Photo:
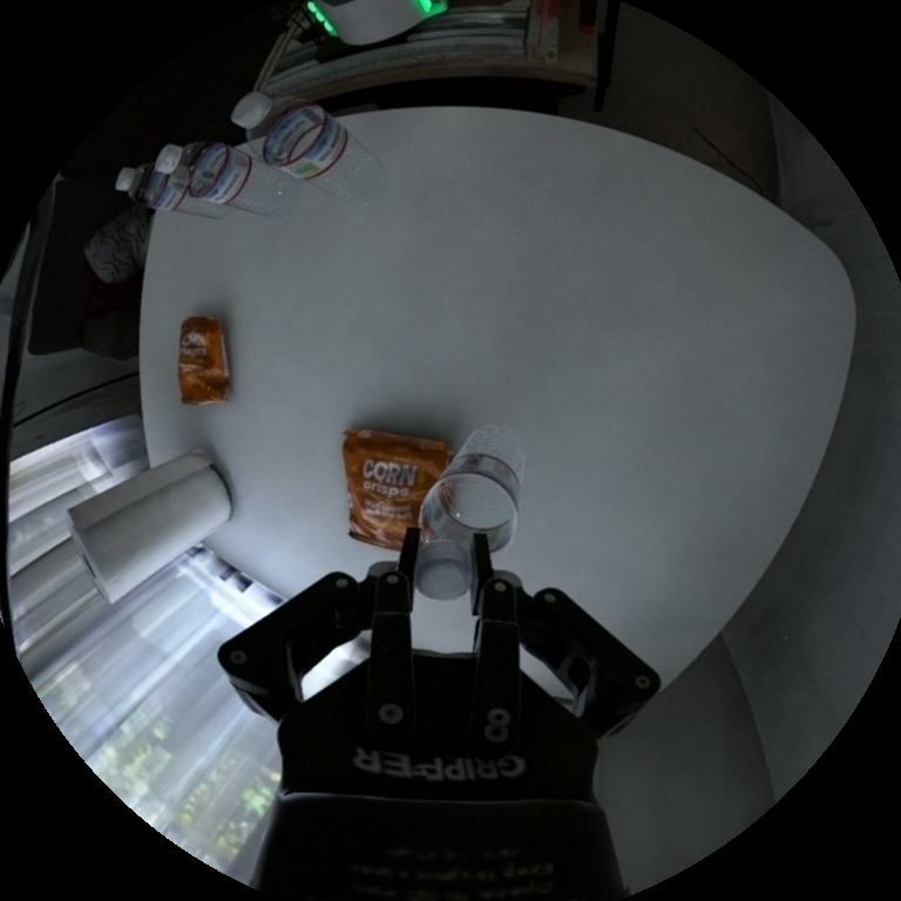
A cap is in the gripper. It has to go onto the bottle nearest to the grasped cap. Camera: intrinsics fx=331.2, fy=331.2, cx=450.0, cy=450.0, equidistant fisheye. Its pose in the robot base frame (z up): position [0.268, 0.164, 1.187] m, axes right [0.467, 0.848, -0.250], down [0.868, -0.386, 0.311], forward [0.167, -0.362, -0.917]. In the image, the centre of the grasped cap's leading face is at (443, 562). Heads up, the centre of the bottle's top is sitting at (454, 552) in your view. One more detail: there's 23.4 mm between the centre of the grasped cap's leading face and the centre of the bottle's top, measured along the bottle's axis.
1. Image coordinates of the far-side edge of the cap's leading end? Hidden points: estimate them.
(434, 582)
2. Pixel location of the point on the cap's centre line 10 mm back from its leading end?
(443, 575)
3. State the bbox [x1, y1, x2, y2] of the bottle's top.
[429, 530, 480, 572]
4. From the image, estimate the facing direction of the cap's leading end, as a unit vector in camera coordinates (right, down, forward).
[-0.02, -0.33, 0.94]
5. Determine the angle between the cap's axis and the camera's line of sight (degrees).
38.4 deg
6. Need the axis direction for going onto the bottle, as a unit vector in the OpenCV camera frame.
[0.25, -0.31, 0.92]
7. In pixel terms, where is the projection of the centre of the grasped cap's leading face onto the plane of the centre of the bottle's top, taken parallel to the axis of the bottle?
(454, 537)
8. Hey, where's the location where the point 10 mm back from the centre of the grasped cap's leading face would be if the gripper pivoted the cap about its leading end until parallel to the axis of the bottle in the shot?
(437, 574)
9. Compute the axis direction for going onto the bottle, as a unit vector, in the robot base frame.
[0.00, 0.00, -1.00]
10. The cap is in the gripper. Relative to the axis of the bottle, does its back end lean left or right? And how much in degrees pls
Right, 15.0 deg
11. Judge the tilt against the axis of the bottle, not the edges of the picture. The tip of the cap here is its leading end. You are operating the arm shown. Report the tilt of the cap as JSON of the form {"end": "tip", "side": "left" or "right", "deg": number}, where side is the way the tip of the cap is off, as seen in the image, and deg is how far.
{"end": "tip", "side": "left", "deg": 15.0}
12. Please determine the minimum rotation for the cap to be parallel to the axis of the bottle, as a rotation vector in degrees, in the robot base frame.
[14, -8, 0]
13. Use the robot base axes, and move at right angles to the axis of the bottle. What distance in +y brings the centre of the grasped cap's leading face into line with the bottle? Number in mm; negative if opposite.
-5.2
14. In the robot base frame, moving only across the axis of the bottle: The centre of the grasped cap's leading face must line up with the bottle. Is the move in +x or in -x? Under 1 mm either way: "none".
+x
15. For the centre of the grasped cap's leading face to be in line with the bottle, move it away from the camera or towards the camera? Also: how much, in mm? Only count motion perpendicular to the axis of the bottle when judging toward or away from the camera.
Away, 10.2 mm
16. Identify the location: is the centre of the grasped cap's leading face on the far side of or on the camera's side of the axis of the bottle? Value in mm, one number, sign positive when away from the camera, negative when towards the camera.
-10.2
